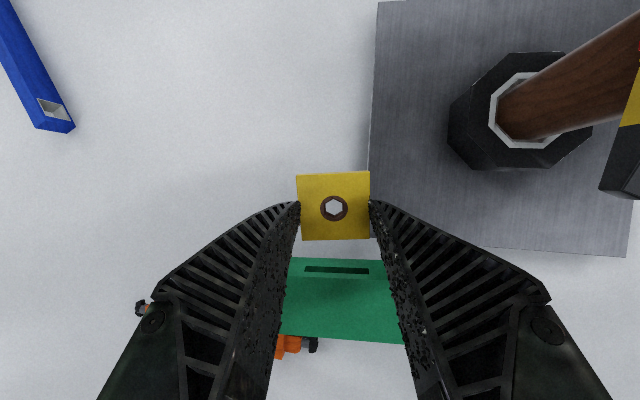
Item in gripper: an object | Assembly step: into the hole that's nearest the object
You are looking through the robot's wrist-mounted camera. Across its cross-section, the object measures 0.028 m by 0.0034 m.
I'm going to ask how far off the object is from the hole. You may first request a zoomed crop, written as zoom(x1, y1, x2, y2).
zoom(270, 140, 410, 280)
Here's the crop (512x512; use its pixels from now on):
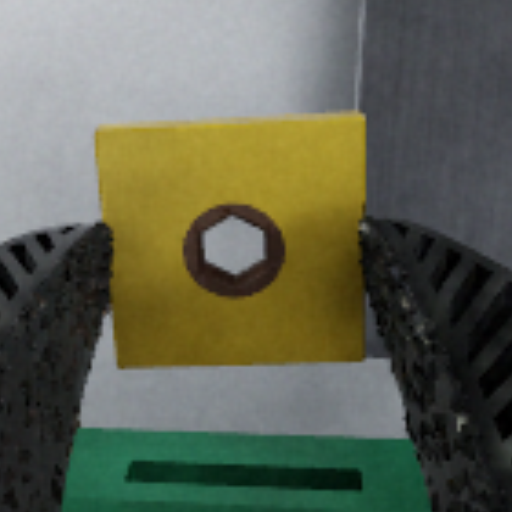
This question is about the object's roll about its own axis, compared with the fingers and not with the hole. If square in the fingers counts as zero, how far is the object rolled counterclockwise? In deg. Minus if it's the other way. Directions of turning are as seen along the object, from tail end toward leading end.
0.7
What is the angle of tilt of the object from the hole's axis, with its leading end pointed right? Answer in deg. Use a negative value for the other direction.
0.2
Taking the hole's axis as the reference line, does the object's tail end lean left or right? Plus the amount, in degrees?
left, 0.2 degrees
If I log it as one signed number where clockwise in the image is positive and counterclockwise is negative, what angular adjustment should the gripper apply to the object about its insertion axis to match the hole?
4.9°
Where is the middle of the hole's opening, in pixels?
(242, 475)
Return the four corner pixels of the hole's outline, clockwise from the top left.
(130, 460), (360, 469), (362, 491), (124, 481)
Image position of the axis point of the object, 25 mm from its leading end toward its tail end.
(229, 148)
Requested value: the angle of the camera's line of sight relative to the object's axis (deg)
61.5 degrees
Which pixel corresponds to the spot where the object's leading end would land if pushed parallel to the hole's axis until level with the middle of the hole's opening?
(244, 476)
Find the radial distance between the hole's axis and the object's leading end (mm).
0.3 mm
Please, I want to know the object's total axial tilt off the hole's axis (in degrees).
3.5 degrees
